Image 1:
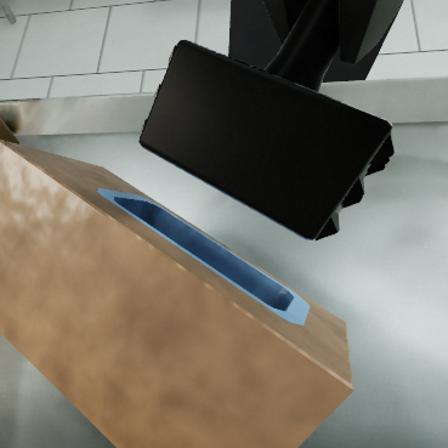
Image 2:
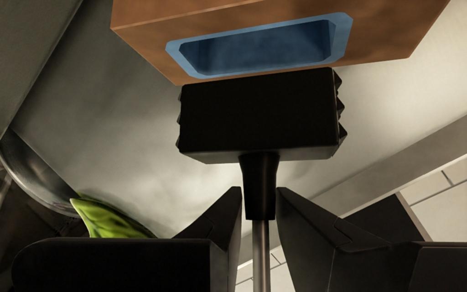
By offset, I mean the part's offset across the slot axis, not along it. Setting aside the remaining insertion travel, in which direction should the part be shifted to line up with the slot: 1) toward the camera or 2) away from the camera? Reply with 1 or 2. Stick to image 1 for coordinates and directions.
2

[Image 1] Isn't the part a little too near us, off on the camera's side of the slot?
Yes

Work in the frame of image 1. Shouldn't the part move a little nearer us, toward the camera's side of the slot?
No

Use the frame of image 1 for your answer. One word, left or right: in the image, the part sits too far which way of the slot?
left

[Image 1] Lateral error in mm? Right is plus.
-1.3 mm

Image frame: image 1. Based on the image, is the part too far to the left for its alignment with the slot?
Yes
